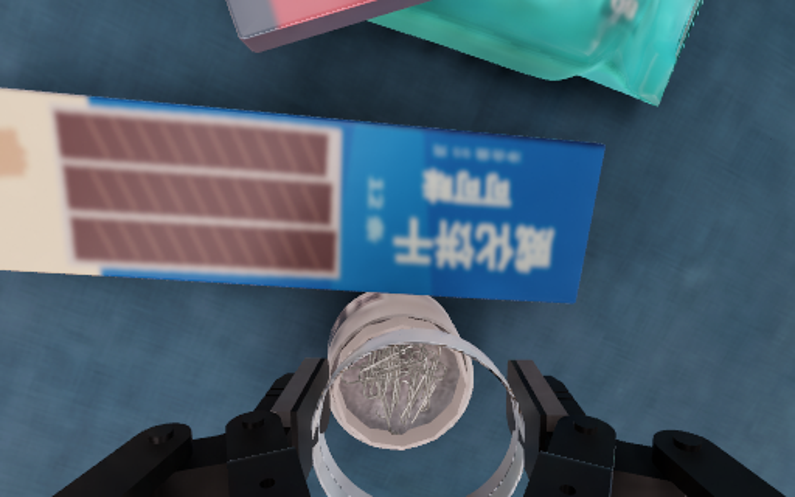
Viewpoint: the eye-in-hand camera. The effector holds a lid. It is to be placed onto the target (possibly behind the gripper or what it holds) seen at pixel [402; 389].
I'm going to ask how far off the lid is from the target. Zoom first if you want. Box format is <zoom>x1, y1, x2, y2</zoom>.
<zoom>220, 97, 620, 497</zoom>
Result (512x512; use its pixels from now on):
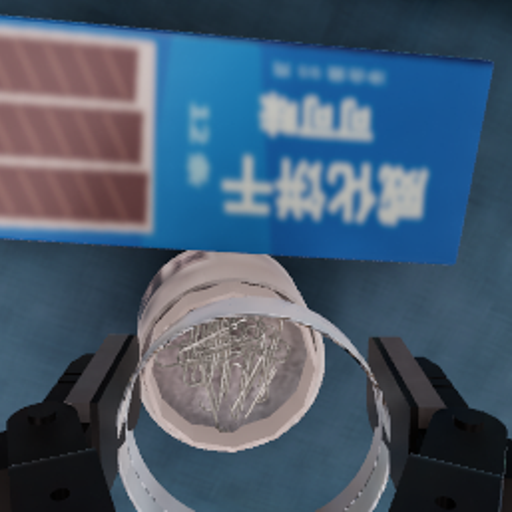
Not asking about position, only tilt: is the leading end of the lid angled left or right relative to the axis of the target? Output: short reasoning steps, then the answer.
Leading end at (252, 414)
10 mm back along its center line: (252, 437)
If it were straight, that would be at (259, 441)
The difference has a component of 5.7 px left
At about 4.64 px/mm, that's 5.7 / 4.64 = 1.2 mm
Its rear end leans asin(1.2 / 10) = 7° that way, so its leading end points right
=> right
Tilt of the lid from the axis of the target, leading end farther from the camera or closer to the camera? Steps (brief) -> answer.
If it were straight, the lid would be seen about 34° from end-on
It's seen about 28° from end-on
Its rear end leans 34 - 28 = 6° closer to the camera, so its leading end points farther from the camera
=> farther
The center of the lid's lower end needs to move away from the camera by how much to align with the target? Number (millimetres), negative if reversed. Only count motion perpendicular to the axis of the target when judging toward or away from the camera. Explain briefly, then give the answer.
Leading end at (252, 414), target at (233, 374)
Gap along the axis ≈ 33.1 mm
Pushed straight on, it lands at (235, 347)
Its miss has a component of 26.2 px closer to the camera
Scale that way ≈ 3.14 px/mm
Offset = 26.2 / 3.14 = 8.3 mm
=> 8.3
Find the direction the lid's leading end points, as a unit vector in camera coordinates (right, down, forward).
[0.04, -0.15, 0.99]
